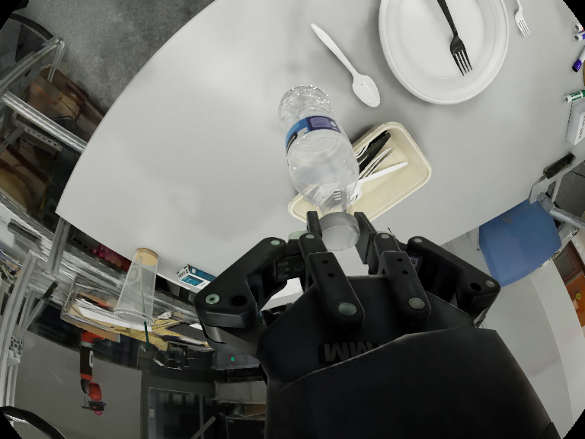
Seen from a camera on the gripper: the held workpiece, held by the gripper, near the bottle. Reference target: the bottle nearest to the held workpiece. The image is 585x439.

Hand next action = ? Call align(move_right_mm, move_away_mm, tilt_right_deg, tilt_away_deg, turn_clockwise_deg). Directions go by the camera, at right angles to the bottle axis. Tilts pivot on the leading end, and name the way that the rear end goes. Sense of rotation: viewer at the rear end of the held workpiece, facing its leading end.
align(3.2, 3.3, 5, 2, 0)
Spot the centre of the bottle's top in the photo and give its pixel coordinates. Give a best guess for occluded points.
[337, 211]
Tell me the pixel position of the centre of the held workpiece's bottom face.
[336, 225]
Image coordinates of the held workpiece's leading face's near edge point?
[332, 211]
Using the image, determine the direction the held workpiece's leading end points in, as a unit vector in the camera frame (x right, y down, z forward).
[0.00, -0.76, 0.65]
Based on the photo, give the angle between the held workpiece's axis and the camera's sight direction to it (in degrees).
52 degrees
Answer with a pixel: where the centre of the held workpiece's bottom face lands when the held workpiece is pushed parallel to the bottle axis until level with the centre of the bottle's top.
[332, 209]
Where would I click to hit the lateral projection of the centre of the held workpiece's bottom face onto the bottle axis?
[341, 227]
